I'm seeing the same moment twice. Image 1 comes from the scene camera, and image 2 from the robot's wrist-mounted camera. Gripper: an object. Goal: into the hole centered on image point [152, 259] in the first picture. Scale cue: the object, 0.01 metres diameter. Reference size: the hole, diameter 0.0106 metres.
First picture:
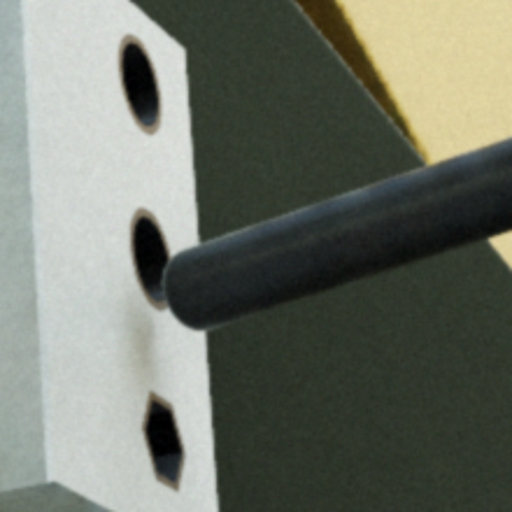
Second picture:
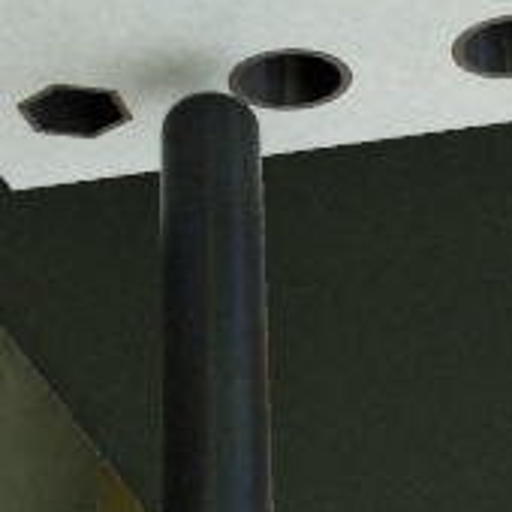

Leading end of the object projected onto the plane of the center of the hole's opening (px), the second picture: [209, 68]
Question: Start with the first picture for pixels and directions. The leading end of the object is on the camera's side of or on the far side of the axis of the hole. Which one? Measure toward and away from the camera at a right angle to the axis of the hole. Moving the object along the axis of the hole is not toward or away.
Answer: Camera's side
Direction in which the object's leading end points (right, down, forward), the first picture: [-0.83, 0.27, 0.50]
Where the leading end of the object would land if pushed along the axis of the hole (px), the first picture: [139, 304]
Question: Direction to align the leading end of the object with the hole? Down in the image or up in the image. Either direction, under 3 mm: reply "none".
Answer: Up
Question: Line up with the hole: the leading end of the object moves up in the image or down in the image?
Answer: Up
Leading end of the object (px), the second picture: [210, 110]
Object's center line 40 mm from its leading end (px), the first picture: [470, 198]
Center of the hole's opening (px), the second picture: [290, 80]
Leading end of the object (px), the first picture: [176, 296]
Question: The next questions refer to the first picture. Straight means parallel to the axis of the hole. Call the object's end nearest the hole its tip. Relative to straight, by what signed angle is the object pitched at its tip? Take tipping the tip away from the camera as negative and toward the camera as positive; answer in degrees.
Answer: -8.3°
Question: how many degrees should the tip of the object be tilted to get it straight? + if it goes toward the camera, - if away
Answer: +8.3°
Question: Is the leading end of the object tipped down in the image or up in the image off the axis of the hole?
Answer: Down
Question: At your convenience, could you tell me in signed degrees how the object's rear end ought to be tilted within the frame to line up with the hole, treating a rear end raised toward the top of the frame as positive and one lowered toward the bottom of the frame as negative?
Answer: -5.6°
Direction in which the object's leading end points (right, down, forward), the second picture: [-0.02, -0.84, 0.54]
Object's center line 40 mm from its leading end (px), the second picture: [214, 458]
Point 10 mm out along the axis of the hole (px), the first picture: [227, 242]
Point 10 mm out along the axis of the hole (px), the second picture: [293, 167]
